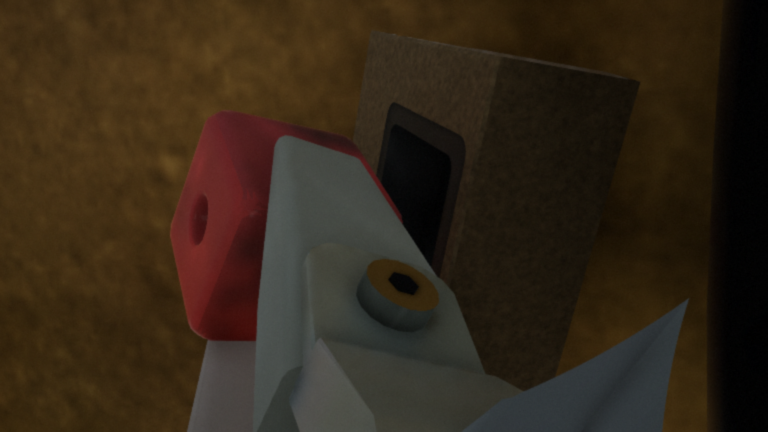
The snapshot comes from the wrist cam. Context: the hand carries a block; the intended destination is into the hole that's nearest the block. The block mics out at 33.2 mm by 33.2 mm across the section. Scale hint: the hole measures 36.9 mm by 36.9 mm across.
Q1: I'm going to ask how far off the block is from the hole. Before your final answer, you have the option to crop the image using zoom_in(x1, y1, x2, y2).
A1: zoom_in(150, 32, 550, 432)
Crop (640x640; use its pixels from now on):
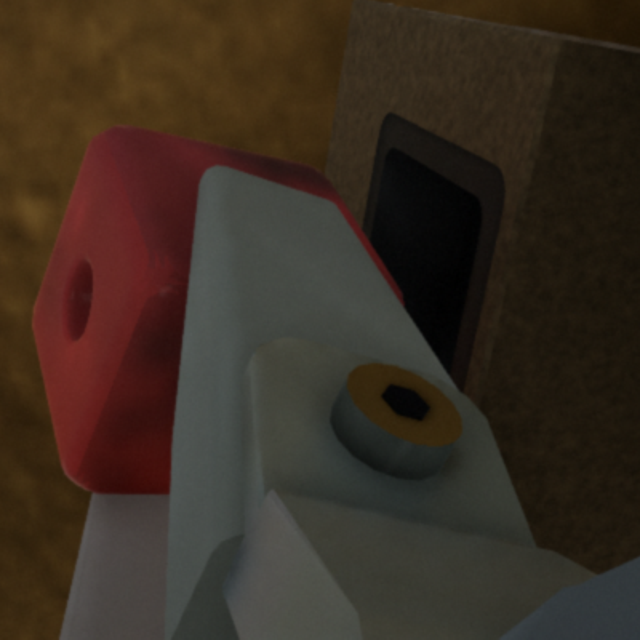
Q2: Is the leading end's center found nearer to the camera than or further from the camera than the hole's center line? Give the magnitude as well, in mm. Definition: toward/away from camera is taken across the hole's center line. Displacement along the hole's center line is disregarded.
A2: further, 0.5 mm
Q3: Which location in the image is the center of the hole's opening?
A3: (405, 299)
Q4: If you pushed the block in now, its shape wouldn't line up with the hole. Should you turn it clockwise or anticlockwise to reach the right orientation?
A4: Turn it anticlockwise.
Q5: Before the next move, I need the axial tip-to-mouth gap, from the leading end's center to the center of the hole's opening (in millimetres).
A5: 11.7 mm
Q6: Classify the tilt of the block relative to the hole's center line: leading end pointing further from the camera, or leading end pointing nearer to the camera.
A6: further
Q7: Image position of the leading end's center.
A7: (321, 328)
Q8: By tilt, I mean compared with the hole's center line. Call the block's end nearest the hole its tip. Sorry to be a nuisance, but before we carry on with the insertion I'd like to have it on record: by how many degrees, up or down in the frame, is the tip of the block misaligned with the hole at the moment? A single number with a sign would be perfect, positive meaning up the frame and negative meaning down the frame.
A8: -3°
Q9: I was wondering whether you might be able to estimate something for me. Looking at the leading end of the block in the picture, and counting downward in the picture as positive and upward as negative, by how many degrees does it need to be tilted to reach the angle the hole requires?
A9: -3°
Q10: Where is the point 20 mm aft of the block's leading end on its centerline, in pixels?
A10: (182, 312)
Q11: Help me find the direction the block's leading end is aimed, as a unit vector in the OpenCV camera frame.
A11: [0.83, 0.12, 0.54]
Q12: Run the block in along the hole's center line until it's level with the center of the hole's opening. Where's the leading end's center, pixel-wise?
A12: (401, 333)
